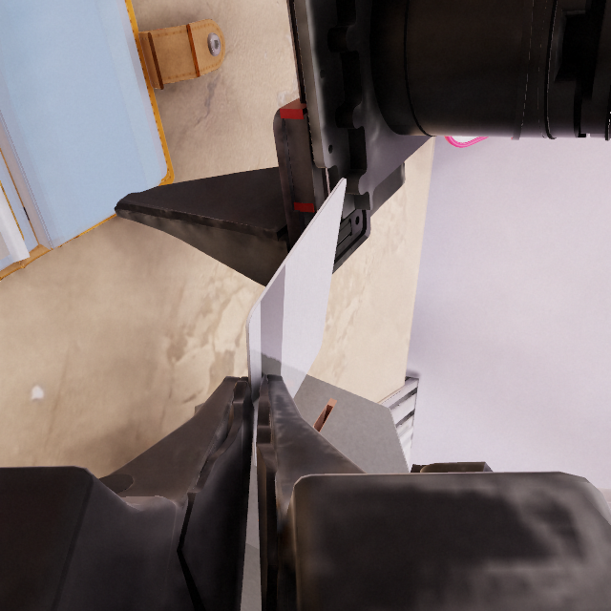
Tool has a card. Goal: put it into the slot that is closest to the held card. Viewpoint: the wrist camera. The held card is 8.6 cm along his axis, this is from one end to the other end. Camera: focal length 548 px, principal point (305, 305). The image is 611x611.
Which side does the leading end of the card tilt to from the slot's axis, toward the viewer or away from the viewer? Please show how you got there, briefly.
Leading end at (289, 403)
50 mm back along its center line: (295, 323)
If it were straight, that would be at (309, 292)
The difference has a component of 28.0 px toward the viewer
At about 2.0 px/mm, that's 28.0 / 2.0 = 14.0 mm
Its back end leans asin(14.0 / 50) = 16° that way, so its leading end points away from the viewer
=> away
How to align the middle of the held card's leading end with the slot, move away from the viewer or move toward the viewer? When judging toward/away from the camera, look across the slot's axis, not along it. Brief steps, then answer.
Leading end at (289, 403), slot at (301, 453)
Gap along the axis ≈ 20.2 mm
Pushed straight in, it lands at (283, 439)
Its miss has a component of 10.4 px away from the viewer
Scale that way ≈ 2.1 px/mm
Offset = 10.4 / 2.1 = 5.0 mm
=> toward
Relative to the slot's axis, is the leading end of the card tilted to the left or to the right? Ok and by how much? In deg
right, 2°
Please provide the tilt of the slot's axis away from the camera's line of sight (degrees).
39°
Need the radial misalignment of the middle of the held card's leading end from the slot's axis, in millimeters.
9.3 mm
